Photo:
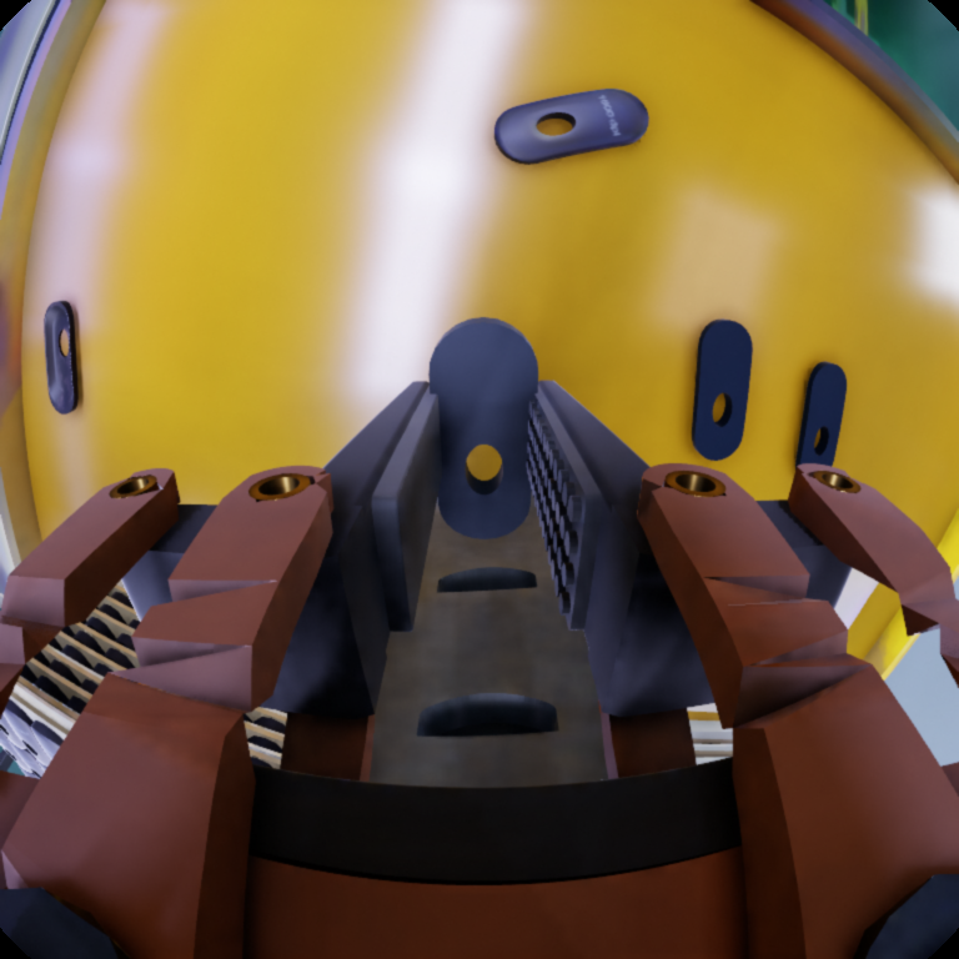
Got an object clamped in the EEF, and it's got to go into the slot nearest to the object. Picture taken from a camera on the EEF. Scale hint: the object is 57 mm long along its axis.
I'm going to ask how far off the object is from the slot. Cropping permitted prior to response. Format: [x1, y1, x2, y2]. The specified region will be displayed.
[350, 250, 730, 630]
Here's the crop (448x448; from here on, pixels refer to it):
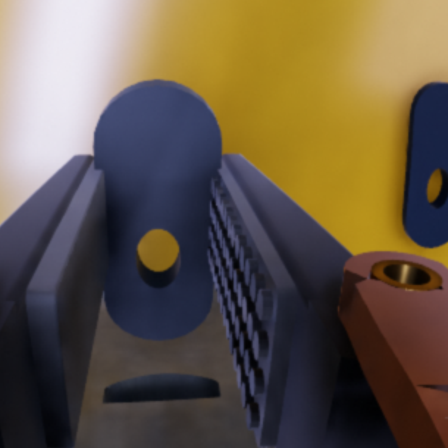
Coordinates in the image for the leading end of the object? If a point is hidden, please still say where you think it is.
(158, 332)
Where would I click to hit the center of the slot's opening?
(161, 386)
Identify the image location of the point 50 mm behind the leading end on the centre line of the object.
(158, 118)
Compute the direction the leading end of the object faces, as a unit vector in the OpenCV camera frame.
[0.01, 0.83, 0.55]
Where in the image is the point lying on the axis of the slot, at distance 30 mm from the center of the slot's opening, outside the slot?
(152, 272)
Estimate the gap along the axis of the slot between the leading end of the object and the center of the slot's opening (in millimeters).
14 mm
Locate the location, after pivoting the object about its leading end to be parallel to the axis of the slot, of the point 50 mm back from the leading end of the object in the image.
(141, 110)
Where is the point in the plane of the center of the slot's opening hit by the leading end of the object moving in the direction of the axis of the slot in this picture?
(162, 382)
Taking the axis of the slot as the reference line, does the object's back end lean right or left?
Right
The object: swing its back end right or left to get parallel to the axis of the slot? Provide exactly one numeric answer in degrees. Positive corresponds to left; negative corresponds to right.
3
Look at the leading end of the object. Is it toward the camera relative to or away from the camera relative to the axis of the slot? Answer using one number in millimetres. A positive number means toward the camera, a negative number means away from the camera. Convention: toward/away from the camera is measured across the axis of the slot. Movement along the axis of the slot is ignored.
-2
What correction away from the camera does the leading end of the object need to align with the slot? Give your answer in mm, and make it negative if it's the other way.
-2
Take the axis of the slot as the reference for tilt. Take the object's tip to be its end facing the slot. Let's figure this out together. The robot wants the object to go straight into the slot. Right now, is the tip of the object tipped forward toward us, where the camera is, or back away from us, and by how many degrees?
Back away from us, 10 degrees.
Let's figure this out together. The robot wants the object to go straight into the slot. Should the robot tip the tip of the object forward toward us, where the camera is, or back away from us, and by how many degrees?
Forward toward us, 10 degrees.
